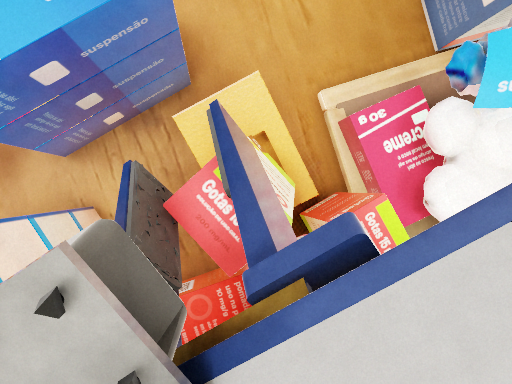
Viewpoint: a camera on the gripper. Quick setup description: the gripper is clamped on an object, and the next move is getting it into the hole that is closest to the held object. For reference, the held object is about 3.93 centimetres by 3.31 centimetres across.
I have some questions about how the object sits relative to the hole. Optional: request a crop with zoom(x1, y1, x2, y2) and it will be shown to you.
zoom(140, 40, 360, 260)
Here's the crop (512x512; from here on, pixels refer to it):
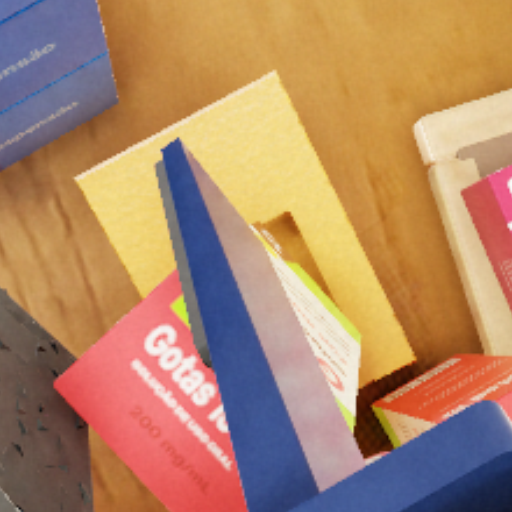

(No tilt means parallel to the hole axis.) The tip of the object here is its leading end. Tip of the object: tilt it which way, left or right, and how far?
6° to the left

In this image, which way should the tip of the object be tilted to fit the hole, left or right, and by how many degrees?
Left, 6 degrees

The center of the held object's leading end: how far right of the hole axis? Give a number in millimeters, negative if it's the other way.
-1

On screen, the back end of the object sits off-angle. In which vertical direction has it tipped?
Up

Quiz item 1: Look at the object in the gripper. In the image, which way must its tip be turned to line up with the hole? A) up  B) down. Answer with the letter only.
A

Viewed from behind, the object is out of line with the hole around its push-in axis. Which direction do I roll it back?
Clockwise

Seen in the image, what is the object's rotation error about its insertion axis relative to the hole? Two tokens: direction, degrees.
anticlockwise 16

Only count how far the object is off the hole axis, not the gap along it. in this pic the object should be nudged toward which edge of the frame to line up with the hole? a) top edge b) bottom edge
a

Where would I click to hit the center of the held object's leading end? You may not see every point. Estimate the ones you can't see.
[262, 320]

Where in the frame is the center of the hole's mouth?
[265, 308]

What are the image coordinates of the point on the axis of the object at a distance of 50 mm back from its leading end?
[233, 361]

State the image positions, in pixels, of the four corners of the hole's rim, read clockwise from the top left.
[171, 270], [289, 209], [358, 346], [243, 402]

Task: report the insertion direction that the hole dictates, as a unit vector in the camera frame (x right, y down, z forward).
[0.00, -0.29, 0.96]

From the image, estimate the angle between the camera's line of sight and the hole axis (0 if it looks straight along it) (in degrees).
14°

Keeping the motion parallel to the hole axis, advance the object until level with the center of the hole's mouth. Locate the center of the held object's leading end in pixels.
[262, 314]

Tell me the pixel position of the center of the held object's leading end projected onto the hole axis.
[265, 314]
